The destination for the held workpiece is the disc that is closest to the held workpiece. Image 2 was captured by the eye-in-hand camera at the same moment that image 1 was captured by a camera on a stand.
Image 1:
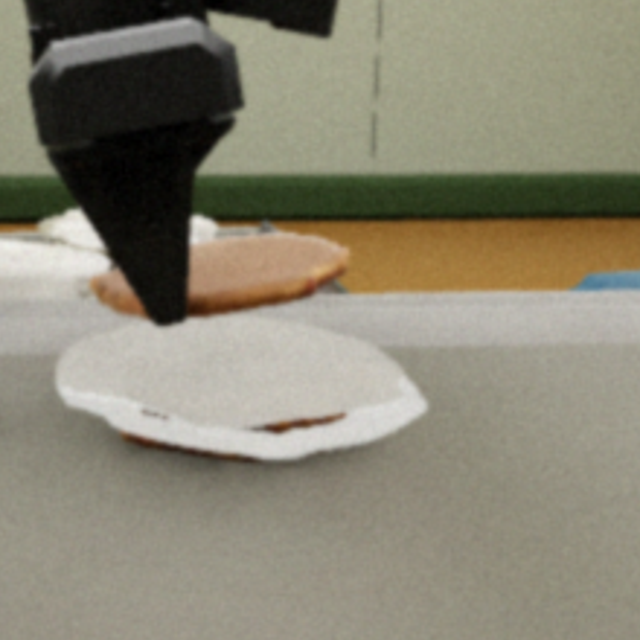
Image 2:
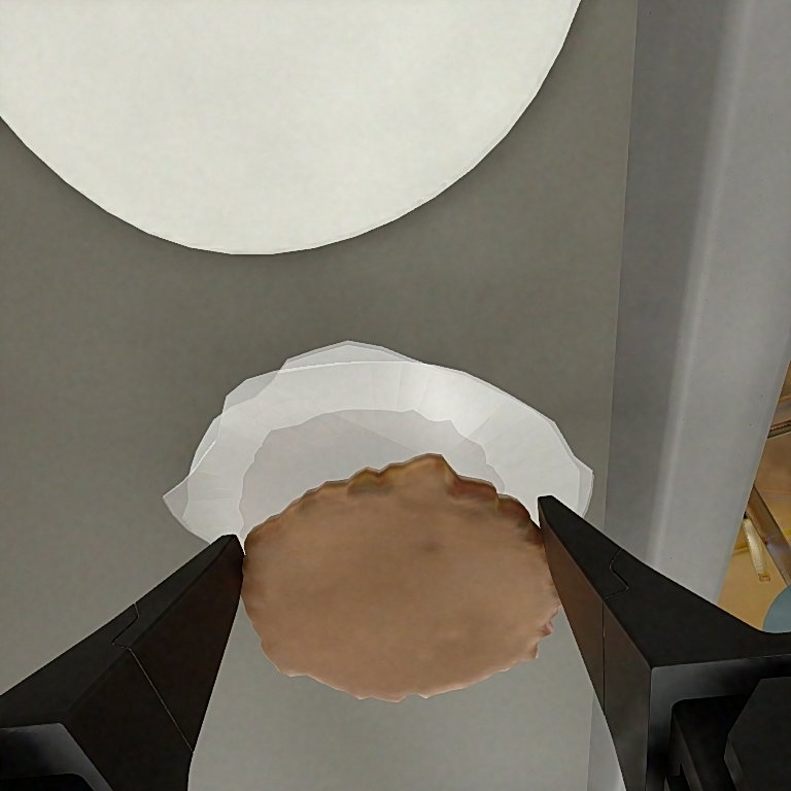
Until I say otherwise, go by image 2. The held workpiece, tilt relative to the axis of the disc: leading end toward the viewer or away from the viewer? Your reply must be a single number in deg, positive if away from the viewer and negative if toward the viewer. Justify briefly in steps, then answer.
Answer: If it were straight, the held workpiece would be seen about 59° from end-on
It's seen about 49° from end-on
Its tail end leans 59 - 49 = 10° toward the viewer, so its leading end points away from the viewer
So: 10
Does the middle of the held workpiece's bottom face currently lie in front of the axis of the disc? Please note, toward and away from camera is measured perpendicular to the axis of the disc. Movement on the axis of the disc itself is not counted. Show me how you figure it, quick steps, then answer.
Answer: Image 2: leading end at (397, 584), disc at (378, 514)
Image 1: leading end at (218, 283), disc at (230, 362)
Let g be the gap along the axis, d the offset away from image 2's camera, and s the offset to the right in image 2
s ≈ 6.0 mm
In image 2 it looks 19.8 mm out along the axis: 0.8 g + 0.6 d - 0.01 s = 19.8
In image 1 it looks -5.1 mm across the axis (right is positive): 1.0 d + 0.04 s = -5.1
Solving: g = 28.8 mm, d = -5.3 mm
So: yes
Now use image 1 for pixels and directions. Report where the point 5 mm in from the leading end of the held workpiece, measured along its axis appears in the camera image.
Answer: (216, 270)
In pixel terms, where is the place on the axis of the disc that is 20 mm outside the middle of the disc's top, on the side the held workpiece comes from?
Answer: (231, 310)
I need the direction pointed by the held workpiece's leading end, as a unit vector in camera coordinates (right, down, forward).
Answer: [0.16, 0.96, 0.23]
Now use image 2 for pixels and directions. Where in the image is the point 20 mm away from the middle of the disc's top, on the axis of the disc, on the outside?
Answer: (377, 567)
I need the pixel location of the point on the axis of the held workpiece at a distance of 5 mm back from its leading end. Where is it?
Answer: (397, 597)
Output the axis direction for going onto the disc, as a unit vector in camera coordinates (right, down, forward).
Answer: [0.00, -0.68, 0.73]
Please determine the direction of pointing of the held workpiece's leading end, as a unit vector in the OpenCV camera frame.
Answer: [0.01, -0.55, 0.84]
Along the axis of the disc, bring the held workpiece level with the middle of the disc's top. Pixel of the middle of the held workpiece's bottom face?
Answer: (396, 504)
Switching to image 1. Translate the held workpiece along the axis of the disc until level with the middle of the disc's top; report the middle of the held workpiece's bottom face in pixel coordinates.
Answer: (216, 356)
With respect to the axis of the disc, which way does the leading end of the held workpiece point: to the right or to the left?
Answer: right
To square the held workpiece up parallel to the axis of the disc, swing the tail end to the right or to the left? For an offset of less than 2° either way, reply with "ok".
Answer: right
